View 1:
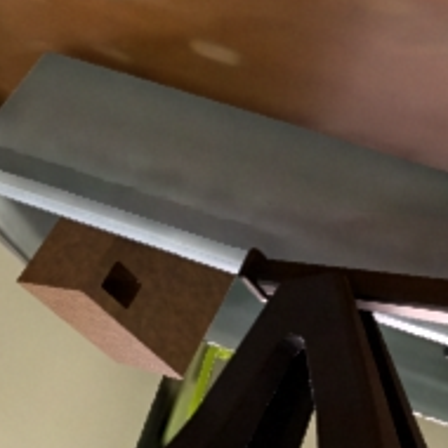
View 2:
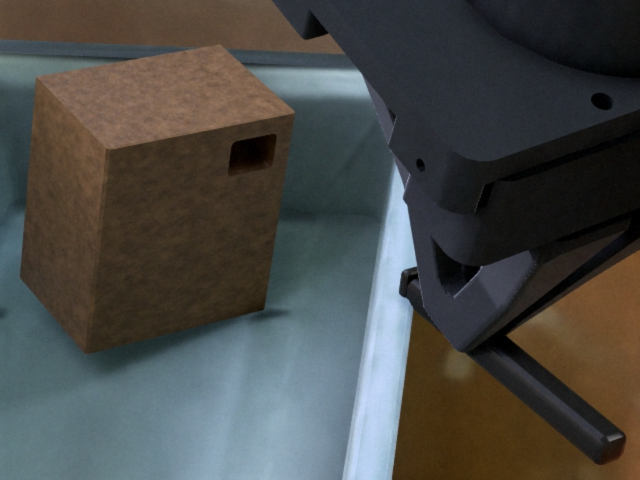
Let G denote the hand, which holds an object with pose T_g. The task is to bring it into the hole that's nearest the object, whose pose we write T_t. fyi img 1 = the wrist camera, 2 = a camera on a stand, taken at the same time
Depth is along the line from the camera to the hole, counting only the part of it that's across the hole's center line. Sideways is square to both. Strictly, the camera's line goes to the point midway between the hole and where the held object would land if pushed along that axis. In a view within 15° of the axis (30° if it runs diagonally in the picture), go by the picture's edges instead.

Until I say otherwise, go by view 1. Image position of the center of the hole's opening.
(122, 285)

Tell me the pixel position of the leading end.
(254, 274)

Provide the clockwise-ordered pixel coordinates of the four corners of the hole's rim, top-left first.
(117, 259), (143, 283), (127, 310), (100, 286)

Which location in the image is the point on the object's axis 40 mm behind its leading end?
(415, 296)

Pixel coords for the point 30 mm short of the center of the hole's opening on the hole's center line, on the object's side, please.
(195, 294)

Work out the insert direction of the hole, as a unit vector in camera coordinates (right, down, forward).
[-0.73, -0.03, 0.68]

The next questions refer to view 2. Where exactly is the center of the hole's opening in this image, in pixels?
(252, 154)

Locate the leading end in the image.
(418, 278)

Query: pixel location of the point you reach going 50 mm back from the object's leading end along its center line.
(563, 399)

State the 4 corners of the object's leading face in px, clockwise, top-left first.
(399, 268), (440, 257), (435, 288), (395, 299)

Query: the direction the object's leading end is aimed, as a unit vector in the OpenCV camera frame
[-0.56, -0.48, 0.68]

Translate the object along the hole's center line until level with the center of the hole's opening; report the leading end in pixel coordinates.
(284, 155)

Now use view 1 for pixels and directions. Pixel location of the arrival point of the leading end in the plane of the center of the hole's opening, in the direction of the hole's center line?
(105, 260)

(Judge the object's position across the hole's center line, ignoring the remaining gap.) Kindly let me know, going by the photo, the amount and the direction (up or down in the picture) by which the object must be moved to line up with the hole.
Down, 6.4 mm

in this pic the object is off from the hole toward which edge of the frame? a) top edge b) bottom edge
a

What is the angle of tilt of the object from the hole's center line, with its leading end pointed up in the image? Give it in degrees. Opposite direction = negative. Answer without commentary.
2.0

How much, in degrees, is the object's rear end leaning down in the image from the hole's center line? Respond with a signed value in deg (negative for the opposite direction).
2.0

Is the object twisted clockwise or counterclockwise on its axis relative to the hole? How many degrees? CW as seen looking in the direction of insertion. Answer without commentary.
counterclockwise, 1.0 degrees

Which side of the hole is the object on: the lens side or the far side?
the lens side

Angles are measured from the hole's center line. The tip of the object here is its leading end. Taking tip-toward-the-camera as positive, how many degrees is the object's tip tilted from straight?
-1.9 degrees

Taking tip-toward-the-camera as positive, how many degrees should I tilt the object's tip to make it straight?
1.9 degrees

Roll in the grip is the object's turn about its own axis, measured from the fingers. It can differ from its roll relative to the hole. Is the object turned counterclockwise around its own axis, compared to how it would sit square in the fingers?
no

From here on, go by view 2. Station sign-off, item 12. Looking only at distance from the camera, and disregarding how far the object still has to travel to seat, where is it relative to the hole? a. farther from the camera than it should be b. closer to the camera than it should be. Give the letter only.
a
